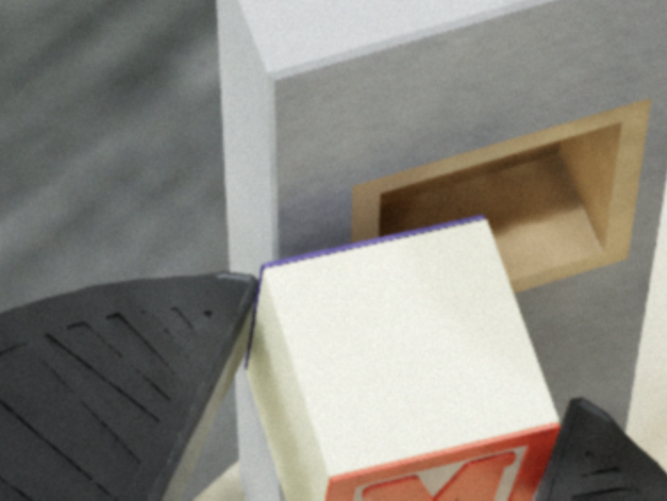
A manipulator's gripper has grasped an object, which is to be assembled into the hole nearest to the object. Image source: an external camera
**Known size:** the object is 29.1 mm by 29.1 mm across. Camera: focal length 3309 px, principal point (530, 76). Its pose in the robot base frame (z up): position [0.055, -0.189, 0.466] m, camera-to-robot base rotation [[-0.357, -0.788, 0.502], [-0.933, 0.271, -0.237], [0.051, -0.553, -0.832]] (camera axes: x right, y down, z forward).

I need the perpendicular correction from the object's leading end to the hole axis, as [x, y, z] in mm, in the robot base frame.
[0.0, -21.1, -5.5]
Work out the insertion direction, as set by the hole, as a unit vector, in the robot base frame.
[1.00, 0.00, 0.00]
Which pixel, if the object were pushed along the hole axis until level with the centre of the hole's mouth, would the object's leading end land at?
(344, 248)
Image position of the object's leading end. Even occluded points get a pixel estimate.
(362, 292)
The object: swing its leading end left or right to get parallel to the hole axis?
left
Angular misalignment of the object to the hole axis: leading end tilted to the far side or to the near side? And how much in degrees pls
near side, 3°
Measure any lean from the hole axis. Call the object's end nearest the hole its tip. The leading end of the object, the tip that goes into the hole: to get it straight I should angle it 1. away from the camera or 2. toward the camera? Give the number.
1
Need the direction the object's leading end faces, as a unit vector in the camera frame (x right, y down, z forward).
[-0.31, -0.83, 0.46]
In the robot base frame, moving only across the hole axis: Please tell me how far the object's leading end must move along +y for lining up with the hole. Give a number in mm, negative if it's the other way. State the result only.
-21
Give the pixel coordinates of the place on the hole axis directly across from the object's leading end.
(515, 266)
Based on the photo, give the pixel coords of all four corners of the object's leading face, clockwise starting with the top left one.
(260, 263), (485, 213), (456, 319), (243, 368)
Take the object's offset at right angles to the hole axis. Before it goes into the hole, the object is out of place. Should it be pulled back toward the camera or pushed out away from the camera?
Pushed out
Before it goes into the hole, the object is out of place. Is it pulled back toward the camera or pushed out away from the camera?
Pulled back
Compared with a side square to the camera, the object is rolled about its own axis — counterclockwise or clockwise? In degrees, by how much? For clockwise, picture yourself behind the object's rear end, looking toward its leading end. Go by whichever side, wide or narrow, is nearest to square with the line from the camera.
clockwise, 14°
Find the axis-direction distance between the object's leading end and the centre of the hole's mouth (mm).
7 mm
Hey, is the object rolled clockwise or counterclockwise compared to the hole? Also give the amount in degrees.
clockwise, 4°
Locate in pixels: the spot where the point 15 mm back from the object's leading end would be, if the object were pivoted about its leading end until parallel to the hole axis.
(402, 390)
